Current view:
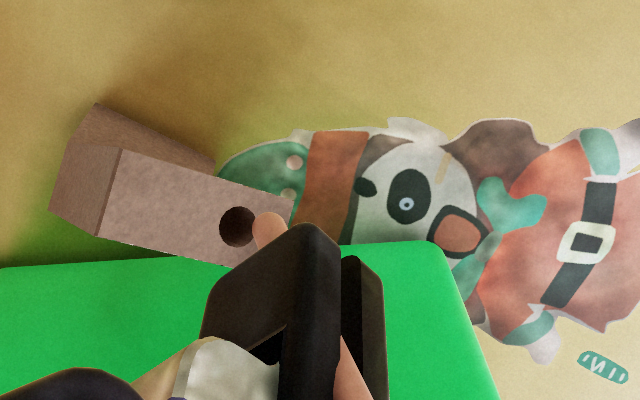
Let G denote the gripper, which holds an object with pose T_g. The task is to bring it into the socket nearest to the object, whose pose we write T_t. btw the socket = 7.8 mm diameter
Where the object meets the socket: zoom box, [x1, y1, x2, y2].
[200, 150, 320, 270]
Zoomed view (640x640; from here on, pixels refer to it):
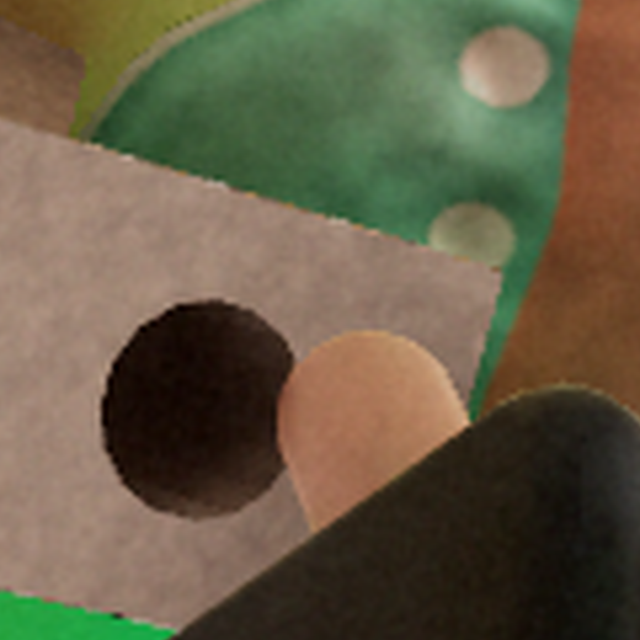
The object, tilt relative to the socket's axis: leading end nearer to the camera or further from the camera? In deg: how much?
10.1° further
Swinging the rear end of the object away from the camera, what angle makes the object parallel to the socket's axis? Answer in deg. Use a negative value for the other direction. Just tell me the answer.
10.1
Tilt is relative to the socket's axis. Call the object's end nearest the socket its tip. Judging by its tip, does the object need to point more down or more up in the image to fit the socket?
down
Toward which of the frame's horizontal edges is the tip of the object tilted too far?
Toward the top edge
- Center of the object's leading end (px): x=356, y=394
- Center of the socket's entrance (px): x=204, y=410
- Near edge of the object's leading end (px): x=276, y=366
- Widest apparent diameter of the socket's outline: 223 px
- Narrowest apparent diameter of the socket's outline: 199 px
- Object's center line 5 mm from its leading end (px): x=384, y=457
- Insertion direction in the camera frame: [-0.51, -0.09, 0.85]
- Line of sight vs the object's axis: 26.3°
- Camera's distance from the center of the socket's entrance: 13.4 cm
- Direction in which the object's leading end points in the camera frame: [-0.25, -0.37, 0.89]
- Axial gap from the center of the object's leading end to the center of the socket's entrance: 10.9 mm
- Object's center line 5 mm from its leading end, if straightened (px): x=426, y=412
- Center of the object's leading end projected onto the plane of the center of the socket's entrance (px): x=218, y=357
